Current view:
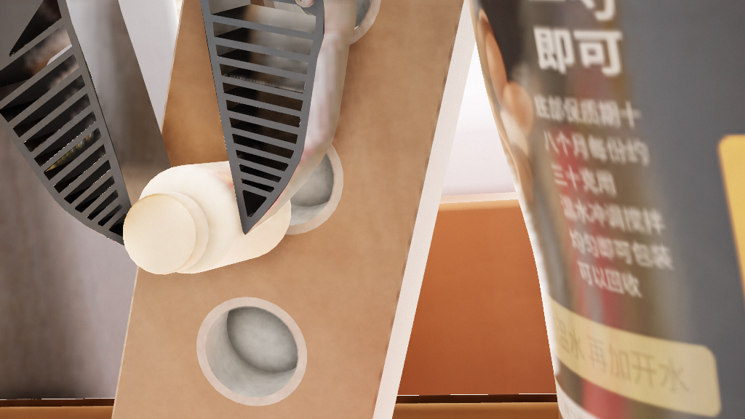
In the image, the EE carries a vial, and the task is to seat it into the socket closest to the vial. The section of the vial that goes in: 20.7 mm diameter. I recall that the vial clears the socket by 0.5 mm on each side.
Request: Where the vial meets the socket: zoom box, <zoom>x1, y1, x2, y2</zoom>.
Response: <zoom>110, 70, 430, 390</zoom>
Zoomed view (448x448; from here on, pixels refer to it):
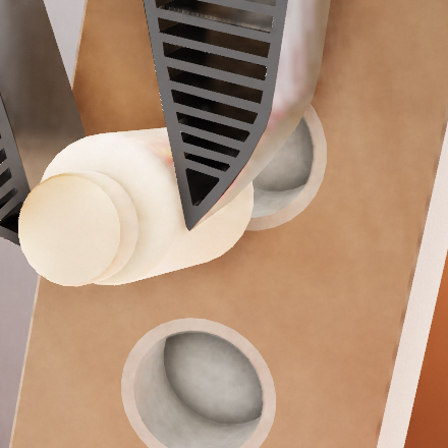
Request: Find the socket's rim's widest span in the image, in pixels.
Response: 140
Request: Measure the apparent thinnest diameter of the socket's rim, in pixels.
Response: 131
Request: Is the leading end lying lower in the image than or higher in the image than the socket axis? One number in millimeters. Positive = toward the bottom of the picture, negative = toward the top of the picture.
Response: +3.6
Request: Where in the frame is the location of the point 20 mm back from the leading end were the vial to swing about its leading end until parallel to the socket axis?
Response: [151, 230]
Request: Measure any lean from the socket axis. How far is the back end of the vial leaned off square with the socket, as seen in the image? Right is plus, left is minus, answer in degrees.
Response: -2°
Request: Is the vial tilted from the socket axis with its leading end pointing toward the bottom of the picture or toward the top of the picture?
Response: Down
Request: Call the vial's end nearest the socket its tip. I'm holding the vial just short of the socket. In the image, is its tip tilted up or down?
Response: Down
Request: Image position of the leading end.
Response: [191, 194]
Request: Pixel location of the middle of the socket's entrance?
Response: [245, 149]
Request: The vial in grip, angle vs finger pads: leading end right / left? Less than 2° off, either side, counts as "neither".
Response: neither
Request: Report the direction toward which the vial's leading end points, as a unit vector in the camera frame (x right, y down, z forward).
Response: [0.25, -0.06, 0.97]
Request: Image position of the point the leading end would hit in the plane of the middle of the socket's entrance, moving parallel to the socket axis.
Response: [218, 170]
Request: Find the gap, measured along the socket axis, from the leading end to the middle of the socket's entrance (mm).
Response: 14.8
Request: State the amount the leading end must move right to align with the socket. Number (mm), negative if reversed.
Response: +4.4
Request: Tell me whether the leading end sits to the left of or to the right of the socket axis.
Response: Left
